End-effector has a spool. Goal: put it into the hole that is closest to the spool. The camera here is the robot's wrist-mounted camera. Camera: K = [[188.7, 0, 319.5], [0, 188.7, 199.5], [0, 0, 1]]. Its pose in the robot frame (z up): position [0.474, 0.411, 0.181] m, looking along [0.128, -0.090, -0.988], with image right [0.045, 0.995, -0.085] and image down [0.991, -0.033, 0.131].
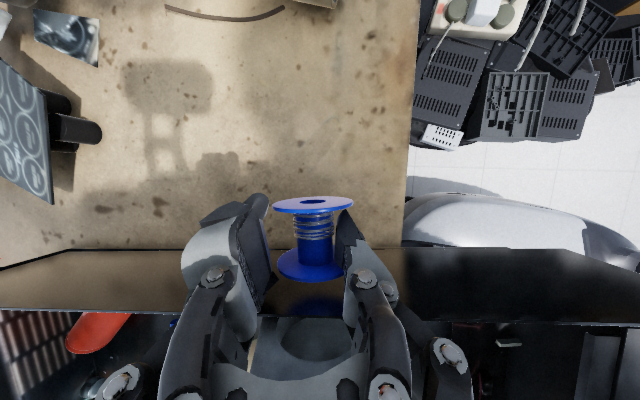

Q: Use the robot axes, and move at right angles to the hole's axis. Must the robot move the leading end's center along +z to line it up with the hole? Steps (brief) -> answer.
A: Move right ≈ 0.0 mm, along [0.00, 0.99, -0.13]
Move farther from the camera ≈ -9.1 mm, along [0.00, -0.13, -0.99]
z: 0.0 × -0.13 + -9.1 × -0.99 = 9.0 mm
Final answer: yes

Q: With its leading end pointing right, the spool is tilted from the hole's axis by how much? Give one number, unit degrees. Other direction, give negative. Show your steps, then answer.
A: Leading end at (315, 260)
30 mm back along its center line: (313, 214)
If it were straight, that would be at (313, 214)
The difference has a component of 0.1 px left
At about 1.64 px/mm, that's 0.1 / 1.64 = 0.1 mm
Its rear end leans asin(0.1 / 30) = 0° that way
Final answer: 0

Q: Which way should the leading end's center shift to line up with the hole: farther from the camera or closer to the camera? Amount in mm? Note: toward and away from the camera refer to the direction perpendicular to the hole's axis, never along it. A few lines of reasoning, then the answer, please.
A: Leading end at (315, 260), hole at (318, 320)
Gap along the axis ≈ 34.1 mm
Pushed straight in, it lands at (318, 310)
Its miss has a component of 10.6 px farther from the camera
Scale that way ≈ 1.16 px/mm
Offset = 10.6 / 1.16 = 9.1 mm
Final answer: closer, 9.1 mm

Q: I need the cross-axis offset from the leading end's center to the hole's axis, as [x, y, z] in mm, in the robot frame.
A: [0.0, 1.2, 9.1]

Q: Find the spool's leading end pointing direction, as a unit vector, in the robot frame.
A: [1.00, 0.00, -0.02]

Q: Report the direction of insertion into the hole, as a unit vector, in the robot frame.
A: [1.00, 0.00, 0.00]

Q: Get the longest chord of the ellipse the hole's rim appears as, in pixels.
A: 85 px

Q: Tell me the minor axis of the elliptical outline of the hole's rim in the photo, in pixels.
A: 66 px

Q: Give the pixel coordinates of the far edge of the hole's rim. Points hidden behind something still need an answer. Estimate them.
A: (317, 294)

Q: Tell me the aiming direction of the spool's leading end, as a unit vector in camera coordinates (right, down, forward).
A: [0.05, 0.99, 0.15]

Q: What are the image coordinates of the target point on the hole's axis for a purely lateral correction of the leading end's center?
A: (316, 267)
